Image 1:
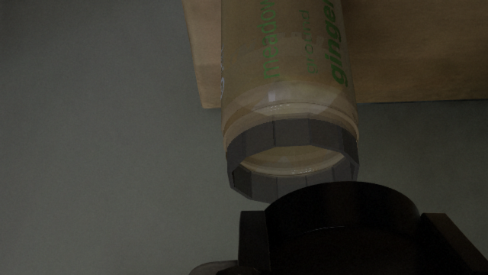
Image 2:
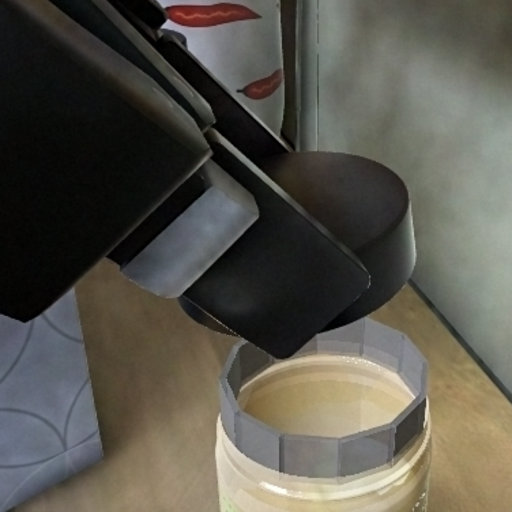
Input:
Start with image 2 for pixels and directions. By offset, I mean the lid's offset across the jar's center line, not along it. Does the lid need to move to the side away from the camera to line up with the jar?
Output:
No

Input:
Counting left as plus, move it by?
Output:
-6.2 mm

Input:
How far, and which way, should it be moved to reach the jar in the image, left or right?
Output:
6.2 mm right

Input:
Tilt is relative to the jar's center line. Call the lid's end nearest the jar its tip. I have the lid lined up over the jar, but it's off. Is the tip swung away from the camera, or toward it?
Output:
Away from the camera.

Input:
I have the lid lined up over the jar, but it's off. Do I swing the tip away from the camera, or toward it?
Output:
Toward the camera.

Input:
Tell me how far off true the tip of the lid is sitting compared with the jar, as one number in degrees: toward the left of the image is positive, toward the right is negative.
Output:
-8°
